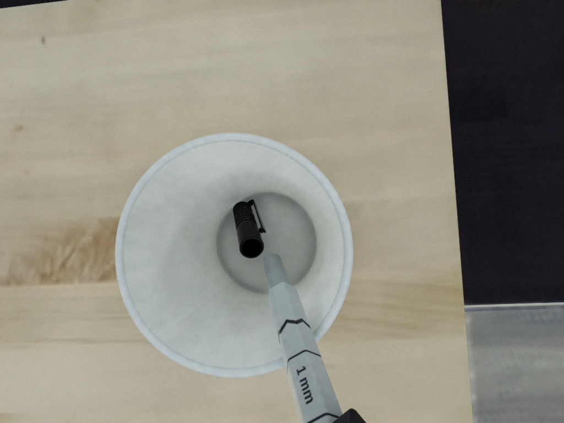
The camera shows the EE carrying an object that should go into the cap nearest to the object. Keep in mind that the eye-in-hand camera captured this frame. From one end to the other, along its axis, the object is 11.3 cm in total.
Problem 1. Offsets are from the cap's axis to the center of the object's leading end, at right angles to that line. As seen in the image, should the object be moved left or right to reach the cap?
Left

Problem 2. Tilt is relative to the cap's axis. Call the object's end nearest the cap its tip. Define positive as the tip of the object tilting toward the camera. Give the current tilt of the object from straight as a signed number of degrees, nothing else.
-4

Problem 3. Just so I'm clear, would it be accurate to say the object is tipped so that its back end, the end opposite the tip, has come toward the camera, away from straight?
Yes

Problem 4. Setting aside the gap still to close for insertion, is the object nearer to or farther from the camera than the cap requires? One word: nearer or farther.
nearer

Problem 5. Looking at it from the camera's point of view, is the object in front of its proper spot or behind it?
front
